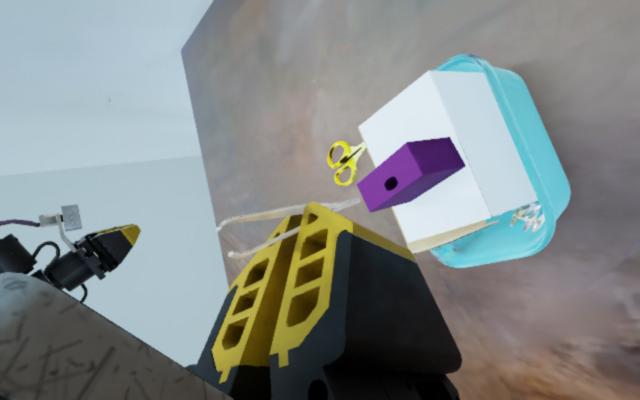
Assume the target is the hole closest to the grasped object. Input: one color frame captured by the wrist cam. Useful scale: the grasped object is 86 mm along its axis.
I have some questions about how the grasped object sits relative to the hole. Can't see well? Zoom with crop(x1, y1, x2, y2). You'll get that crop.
crop(280, 120, 430, 270)
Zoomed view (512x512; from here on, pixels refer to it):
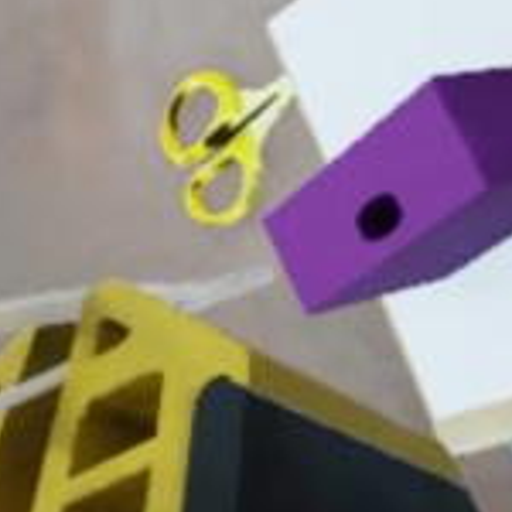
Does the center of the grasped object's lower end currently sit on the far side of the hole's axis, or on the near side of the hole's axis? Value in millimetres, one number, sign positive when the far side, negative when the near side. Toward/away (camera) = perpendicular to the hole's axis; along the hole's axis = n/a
-0.4
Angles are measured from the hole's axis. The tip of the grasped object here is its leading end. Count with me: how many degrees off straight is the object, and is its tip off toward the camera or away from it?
20 degrees, away from the camera.
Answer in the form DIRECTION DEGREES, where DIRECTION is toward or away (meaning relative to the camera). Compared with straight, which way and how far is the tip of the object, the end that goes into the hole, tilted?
away 20
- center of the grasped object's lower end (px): (265, 276)
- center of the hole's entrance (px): (379, 217)
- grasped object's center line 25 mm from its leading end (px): (174, 303)
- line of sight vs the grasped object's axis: 28°
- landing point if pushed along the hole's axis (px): (387, 246)
